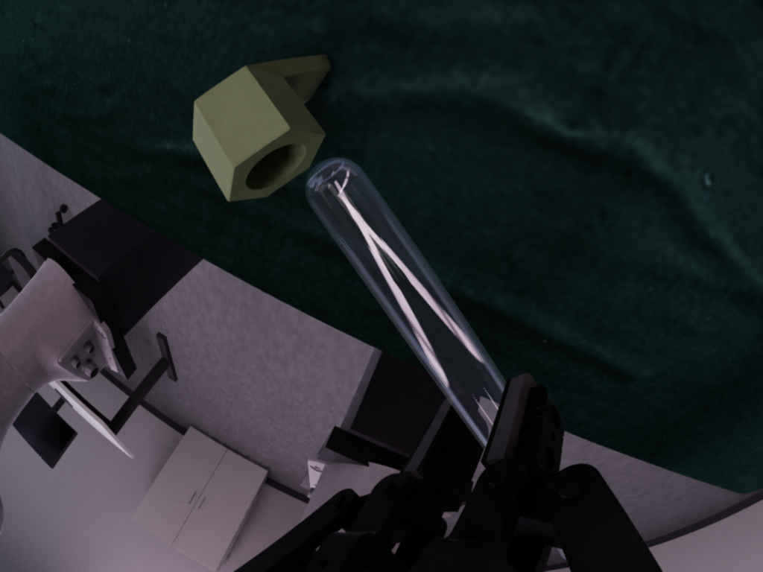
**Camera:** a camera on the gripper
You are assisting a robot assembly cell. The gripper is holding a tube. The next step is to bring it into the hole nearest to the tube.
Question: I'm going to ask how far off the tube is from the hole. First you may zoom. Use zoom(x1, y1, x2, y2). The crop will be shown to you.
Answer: zoom(110, 0, 460, 350)
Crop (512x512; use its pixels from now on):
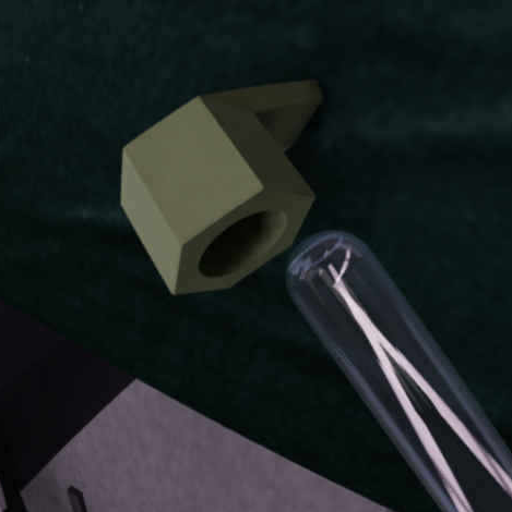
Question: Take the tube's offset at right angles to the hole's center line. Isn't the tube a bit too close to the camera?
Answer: Yes
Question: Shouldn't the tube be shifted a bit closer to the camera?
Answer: No
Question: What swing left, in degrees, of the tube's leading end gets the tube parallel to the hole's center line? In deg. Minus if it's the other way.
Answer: -1
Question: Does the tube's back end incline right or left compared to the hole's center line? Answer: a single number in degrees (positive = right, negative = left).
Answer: 1
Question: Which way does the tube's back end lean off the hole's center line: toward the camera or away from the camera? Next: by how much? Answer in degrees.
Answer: Away, 5°
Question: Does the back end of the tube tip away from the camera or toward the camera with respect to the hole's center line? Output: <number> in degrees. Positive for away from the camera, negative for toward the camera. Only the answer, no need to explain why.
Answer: 5
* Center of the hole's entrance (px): (243, 244)
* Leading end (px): (306, 240)
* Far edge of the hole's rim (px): (256, 259)
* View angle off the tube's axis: 73°
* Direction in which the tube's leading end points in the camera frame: [-0.57, -0.81, -0.08]
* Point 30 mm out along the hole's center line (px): (315, 351)
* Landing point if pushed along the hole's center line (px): (280, 203)
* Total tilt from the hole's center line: 5°
